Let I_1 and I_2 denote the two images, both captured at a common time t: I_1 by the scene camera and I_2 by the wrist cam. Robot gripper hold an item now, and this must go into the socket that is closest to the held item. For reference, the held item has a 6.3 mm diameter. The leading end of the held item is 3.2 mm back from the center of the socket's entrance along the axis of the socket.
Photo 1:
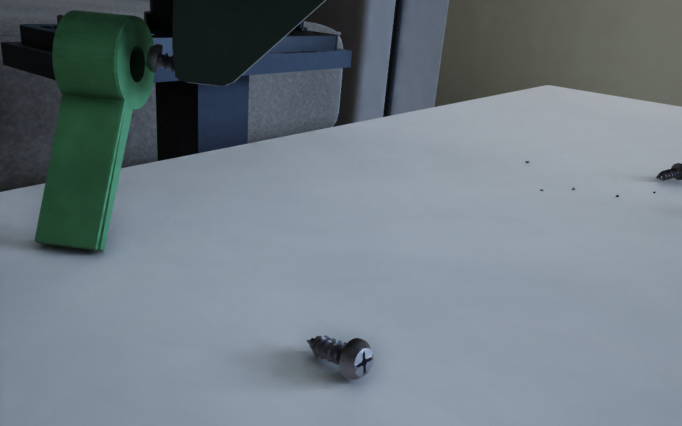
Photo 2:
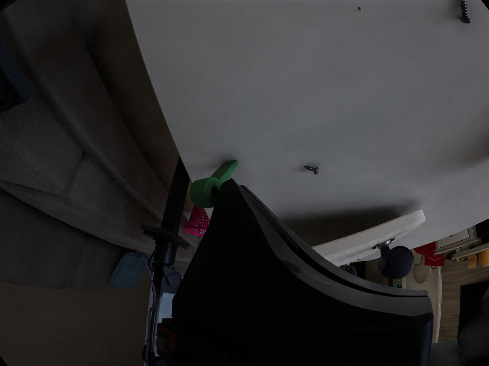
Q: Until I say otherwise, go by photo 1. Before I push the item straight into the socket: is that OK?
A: Not yet. Tilt the item's back end 11° up in the image and 15° towards the camera, pivoting on its leading end. Move the item 2 mm down in the image and 2 mm away from the camera. Then slide it straight in.
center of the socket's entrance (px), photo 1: [137, 64]
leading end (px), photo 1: [148, 56]
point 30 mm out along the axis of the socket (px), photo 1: [270, 77]
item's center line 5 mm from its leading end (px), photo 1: [171, 63]
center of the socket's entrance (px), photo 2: [215, 191]
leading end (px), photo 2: [220, 195]
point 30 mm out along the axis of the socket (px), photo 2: [255, 185]
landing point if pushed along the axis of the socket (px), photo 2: [216, 195]
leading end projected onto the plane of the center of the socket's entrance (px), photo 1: [134, 54]
